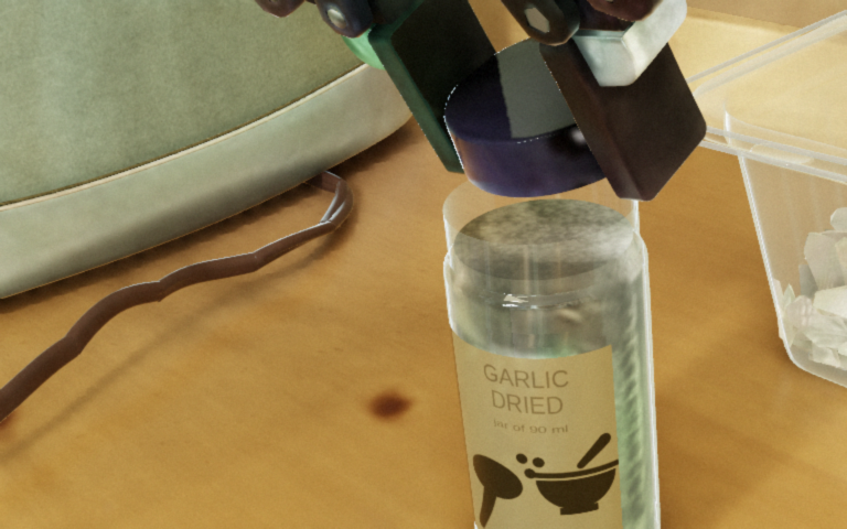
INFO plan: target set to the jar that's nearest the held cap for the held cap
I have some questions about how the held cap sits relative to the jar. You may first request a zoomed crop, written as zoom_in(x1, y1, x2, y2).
zoom_in(360, 0, 760, 400)
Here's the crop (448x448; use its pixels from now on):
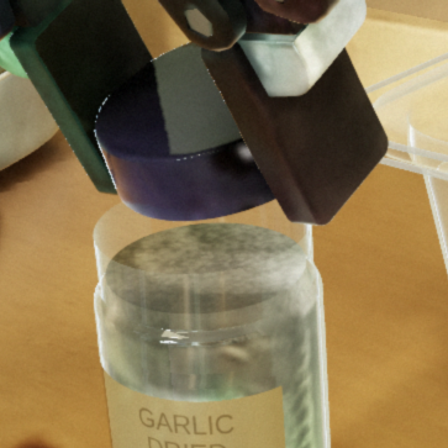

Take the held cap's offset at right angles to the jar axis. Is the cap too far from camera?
Yes

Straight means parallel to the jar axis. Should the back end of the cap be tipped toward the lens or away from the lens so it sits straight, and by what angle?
Away from the lens, 7°

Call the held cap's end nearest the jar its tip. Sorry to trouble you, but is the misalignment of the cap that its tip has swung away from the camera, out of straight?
Yes

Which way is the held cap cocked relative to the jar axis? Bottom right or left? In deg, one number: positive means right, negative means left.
+13

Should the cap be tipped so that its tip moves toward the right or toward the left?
Its tip should move toward the left.
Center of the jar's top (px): (205, 265)
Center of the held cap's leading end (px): (233, 149)
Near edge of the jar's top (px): (207, 313)
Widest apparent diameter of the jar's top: 201 px
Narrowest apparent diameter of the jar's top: 89 px
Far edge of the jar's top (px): (202, 222)
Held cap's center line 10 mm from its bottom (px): (216, 102)
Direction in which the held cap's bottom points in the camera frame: [0.34, 0.78, 0.52]
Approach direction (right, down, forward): [0.12, 0.88, 0.46]
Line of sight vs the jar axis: 64°
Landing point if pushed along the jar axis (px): (240, 244)
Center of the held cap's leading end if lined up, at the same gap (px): (196, 168)
